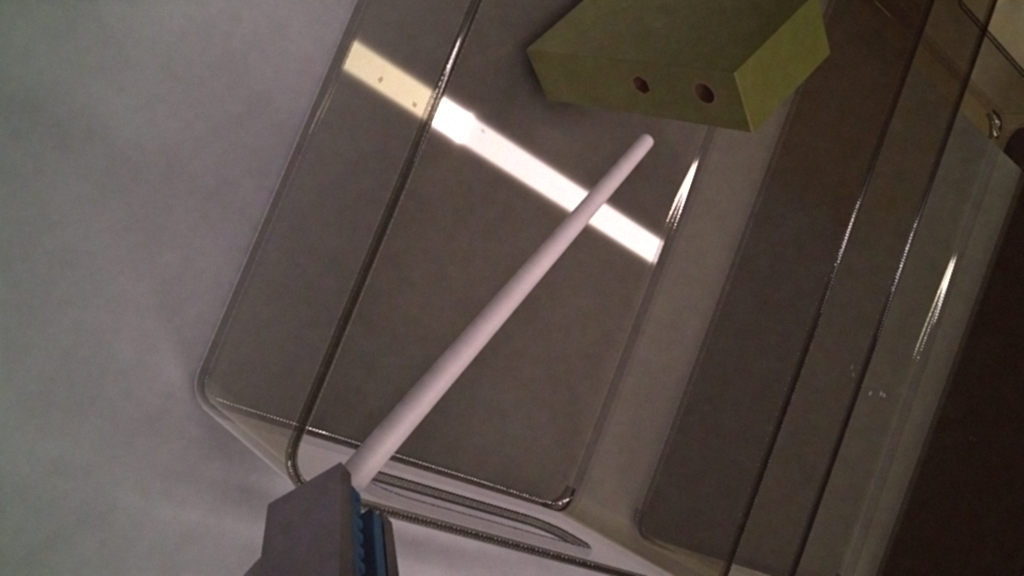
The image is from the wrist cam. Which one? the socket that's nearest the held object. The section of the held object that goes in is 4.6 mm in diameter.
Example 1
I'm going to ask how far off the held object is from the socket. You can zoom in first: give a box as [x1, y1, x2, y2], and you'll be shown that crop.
[520, 10, 740, 230]
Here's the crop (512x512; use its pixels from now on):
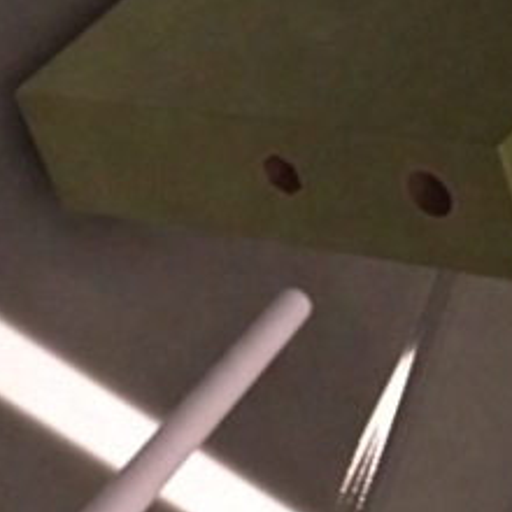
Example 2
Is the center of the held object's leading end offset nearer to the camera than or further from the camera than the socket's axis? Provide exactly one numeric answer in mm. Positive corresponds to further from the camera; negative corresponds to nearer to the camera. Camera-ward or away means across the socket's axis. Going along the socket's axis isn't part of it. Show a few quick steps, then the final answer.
Leading end at [298, 299], socket at [429, 194]
Gap along the axis ≈ 21.0 mm
Pushed straight in, it lands at [407, 193]
Its miss has a component of 15.9 px further from the camera
Scale that way ≈ 5.21 px/mm
Offset = 15.9 / 5.21 = 3.1 mm
=> 3.1
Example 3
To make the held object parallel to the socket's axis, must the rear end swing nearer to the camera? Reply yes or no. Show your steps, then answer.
Leading end at [298, 299]
30 mm back along its center line: [161, 456]
If it were straight, that would be at [132, 461]
The difference has a component of 20.2 px nearer to the camera
At about 4.14 px/mm, that's 20.2 / 4.14 = 4.9 mm
Its rear end leans asin(4.9 / 30) = 9° that way, so its leading end points further from the camera
=> no
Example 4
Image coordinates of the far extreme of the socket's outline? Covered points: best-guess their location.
[417, 206]
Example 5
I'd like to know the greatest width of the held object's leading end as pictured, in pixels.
36
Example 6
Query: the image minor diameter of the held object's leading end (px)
25
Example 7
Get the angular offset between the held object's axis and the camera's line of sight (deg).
48
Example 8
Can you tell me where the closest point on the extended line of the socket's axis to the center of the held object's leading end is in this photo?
[320, 300]
